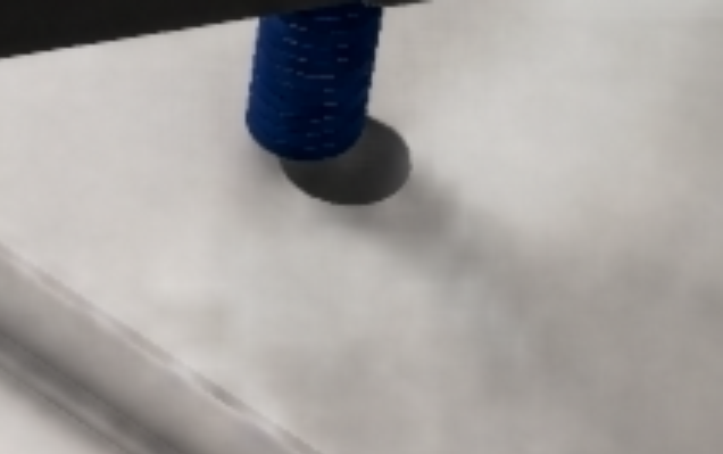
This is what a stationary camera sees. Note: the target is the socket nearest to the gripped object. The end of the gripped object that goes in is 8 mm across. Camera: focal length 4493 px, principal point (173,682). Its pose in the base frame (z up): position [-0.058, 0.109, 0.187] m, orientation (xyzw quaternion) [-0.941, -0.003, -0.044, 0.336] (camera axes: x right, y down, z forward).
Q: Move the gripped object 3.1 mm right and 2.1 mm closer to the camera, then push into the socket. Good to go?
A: Yes. It's already straight, so go ahead.

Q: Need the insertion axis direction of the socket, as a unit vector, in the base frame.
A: [0.00, 0.00, -1.00]

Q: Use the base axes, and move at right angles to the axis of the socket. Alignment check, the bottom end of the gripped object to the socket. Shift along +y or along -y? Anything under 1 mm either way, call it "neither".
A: -y

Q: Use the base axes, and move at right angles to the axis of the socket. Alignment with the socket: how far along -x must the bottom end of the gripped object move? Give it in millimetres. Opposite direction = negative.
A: -2.7

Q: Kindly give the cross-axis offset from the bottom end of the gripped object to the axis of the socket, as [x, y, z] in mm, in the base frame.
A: [2.7, -2.6, 0.0]
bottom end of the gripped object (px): (304,123)
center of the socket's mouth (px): (345,157)
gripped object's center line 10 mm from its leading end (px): (321,13)
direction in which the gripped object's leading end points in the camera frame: [-0.09, 0.63, 0.77]
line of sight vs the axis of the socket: 47°
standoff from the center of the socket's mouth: 0.5 mm
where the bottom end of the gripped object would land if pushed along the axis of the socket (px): (303,128)
